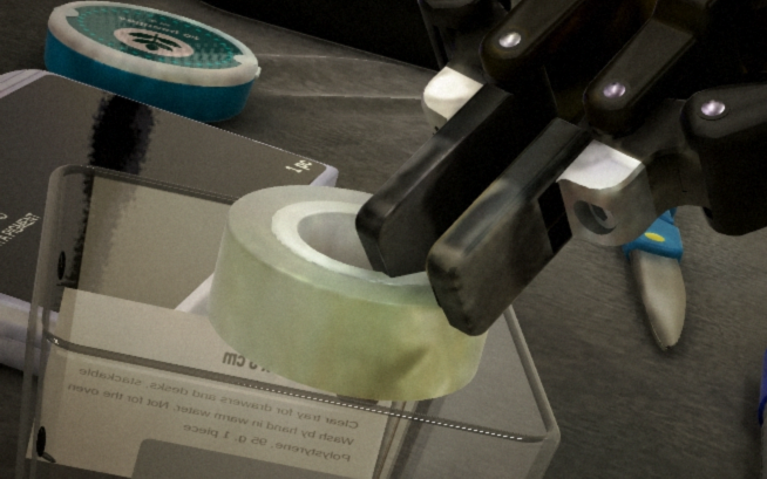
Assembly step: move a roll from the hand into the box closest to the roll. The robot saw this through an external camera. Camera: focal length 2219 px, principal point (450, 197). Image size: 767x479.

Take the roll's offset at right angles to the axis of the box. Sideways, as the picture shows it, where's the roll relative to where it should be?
Too far right
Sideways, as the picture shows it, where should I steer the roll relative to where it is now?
Further left
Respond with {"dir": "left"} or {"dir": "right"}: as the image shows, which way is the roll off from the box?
{"dir": "right"}
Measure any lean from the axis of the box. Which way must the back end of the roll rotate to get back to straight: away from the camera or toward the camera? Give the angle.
Away from the camera, 3°
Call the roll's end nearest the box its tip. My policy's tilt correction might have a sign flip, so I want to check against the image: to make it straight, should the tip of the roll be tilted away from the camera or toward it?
The tip should be tilted toward the camera.
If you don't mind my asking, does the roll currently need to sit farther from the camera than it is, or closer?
farther
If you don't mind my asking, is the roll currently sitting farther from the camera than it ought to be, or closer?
closer
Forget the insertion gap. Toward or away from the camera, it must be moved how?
Away from the camera
